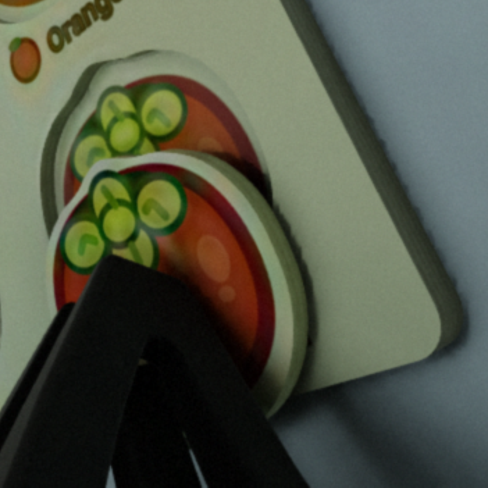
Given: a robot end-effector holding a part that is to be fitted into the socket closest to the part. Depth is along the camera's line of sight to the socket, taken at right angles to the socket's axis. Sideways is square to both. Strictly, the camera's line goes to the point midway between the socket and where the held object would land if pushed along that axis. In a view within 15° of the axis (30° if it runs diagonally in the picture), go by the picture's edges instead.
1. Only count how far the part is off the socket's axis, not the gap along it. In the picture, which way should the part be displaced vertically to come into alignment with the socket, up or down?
Up
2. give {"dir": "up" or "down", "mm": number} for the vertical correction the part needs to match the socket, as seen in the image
{"dir": "up", "mm": 16}
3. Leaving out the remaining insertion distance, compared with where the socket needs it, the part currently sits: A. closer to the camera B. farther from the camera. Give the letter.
A
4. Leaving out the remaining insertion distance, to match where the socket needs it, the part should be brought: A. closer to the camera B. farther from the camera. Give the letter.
B
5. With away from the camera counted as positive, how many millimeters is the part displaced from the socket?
-1 mm
